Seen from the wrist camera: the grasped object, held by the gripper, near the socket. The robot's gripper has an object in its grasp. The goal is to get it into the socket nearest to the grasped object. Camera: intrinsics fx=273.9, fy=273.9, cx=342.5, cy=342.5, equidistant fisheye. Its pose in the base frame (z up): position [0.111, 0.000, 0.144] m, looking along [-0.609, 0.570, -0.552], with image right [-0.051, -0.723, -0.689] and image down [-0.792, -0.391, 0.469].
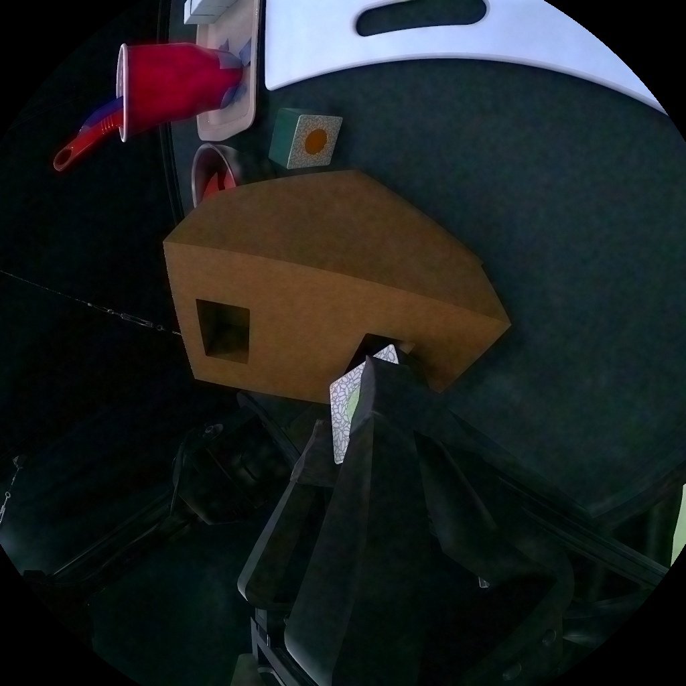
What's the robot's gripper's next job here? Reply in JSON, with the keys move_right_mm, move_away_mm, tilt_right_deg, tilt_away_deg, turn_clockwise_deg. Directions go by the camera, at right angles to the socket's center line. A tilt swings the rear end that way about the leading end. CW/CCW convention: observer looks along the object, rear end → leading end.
{"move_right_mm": 0.2, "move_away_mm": 0.1, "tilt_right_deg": -6, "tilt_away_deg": 2, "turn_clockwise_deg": -28}
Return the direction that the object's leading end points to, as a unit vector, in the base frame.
[0.20, 0.73, -0.66]
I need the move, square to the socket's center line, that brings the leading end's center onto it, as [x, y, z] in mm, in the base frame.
[-0.1, -0.2, -0.2]
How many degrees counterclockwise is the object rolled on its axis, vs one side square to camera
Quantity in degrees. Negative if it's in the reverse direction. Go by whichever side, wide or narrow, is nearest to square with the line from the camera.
35
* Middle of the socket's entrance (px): (374, 364)
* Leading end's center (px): (374, 373)
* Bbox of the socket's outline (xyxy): [339, 332, 416, 387]
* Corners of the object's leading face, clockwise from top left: (328, 384), (392, 341), (421, 362), (361, 398)
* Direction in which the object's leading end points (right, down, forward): [-0.08, -0.75, 0.66]
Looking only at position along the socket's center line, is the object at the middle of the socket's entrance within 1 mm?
No
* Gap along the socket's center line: 5.0 mm
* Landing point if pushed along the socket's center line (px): (374, 364)
